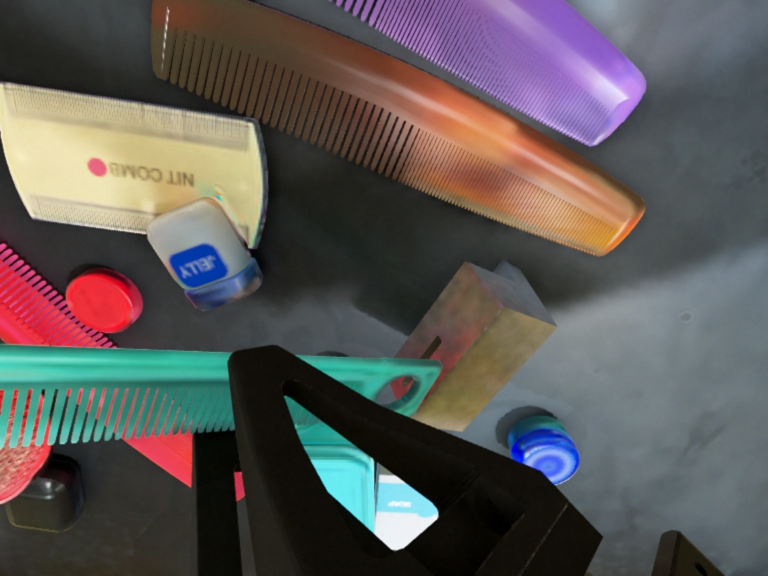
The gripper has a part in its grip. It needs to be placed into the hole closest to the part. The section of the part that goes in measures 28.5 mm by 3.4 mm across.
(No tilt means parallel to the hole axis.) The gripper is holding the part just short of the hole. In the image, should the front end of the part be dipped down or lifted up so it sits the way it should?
down
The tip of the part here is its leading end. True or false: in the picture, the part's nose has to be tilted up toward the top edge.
False
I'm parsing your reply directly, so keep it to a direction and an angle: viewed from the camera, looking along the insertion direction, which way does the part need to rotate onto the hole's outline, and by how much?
clockwise 5.0°
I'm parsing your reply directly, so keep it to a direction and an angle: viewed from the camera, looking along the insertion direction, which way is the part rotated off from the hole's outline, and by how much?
counterclockwise 5.0°
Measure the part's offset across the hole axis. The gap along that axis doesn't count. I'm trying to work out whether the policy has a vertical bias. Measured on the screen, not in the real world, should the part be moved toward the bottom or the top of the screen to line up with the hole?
Top
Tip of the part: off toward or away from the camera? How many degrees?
Away, 5.5°
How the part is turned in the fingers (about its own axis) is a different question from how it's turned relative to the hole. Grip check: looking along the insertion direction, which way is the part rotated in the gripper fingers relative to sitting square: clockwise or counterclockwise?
Counterclockwise
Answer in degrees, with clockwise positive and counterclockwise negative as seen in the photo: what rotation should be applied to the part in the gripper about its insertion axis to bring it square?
+5.9°
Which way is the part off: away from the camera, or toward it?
toward
